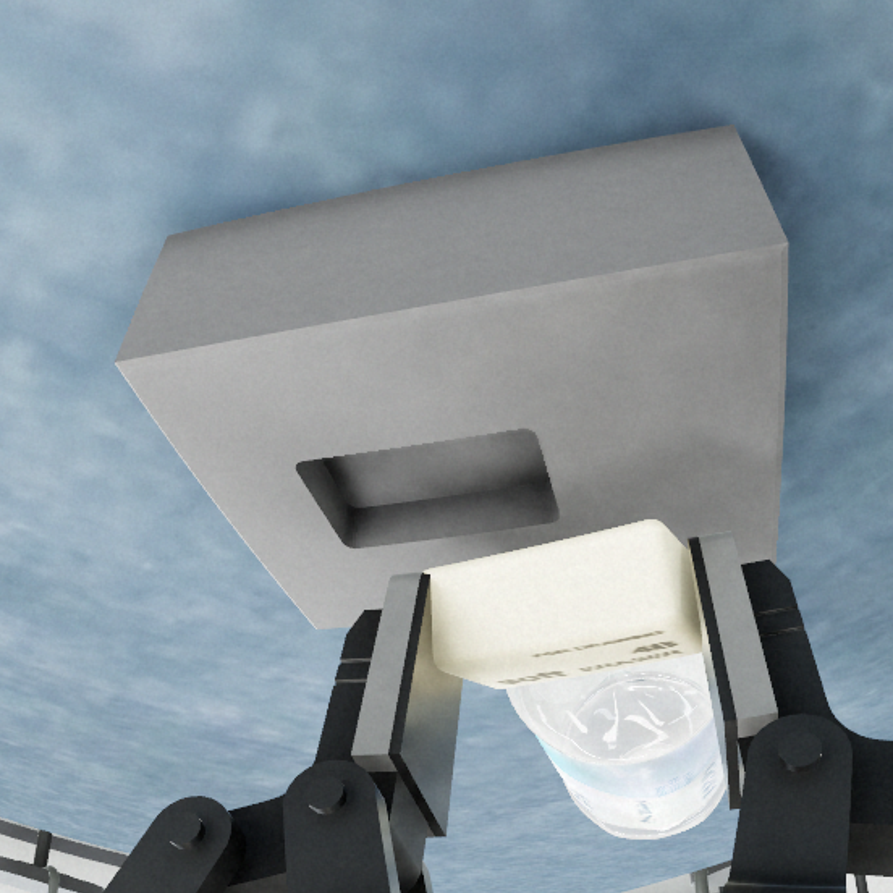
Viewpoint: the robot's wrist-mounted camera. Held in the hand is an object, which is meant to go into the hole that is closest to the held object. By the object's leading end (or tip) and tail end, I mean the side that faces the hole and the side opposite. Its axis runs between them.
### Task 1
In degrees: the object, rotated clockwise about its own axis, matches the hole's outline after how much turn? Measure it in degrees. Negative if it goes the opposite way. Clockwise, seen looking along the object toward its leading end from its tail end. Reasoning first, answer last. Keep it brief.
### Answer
Across its leading end, its midline runs from x=454, y=588 to x=683, y=538
Matched to the hole, that would run from x=442, y=580 to x=687, y=547
So it's rolled about 14° counterclockwise
Answer: +14
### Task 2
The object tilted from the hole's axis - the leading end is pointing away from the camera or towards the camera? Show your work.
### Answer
If it were straight, the object would be seen about 59° from end-on
It's seen about 71° from end-on
Its tail end leans 71 - 59 = 12° away from the camera, so its leading end points towards the camera
Answer: Towards
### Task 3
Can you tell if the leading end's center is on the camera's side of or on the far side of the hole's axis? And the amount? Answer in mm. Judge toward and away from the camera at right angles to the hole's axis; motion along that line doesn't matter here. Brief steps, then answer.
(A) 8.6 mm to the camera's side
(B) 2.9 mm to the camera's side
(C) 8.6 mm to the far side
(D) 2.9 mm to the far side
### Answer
Leading end at x=563, y=566, hole at x=431, y=494
Gap along the axis ≈ 16.9 mm
Pushed straight in, it lands at x=556, y=482
Its miss has a component of 9.8 px towards the camera
Scale that way ≈ 3.43 px/mm
Offset = 9.8 / 3.43 = 2.9 mm
Answer: B
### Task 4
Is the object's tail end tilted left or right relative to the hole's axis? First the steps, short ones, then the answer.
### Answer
Leading end at x=563, y=566
10 mm back along its center line: x=569, y=625
If it were straight, that would be at x=568, y=620
The difference has a component of 1.9 px right
At about 6.5 px/mm, that's 1.9 / 6.5 = 0.3 mm
Its tail end leans asin(0.3 / 10) = 2° that way, so its leading end points left
Answer: Right
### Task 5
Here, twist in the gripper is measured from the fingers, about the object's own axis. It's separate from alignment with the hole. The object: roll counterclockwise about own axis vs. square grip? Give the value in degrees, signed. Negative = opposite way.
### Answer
+14
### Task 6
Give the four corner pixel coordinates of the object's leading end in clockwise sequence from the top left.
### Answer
x=413, y=567, x=658, y=512, x=703, y=559, x=488, y=606
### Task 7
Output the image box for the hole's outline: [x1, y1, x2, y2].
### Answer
[291, 426, 562, 549]
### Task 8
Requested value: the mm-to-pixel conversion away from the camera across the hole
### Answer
3.4
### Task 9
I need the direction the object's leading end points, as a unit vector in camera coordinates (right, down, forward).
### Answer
[-0.09, -0.81, 0.59]
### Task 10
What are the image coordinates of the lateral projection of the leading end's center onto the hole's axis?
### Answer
x=429, y=578
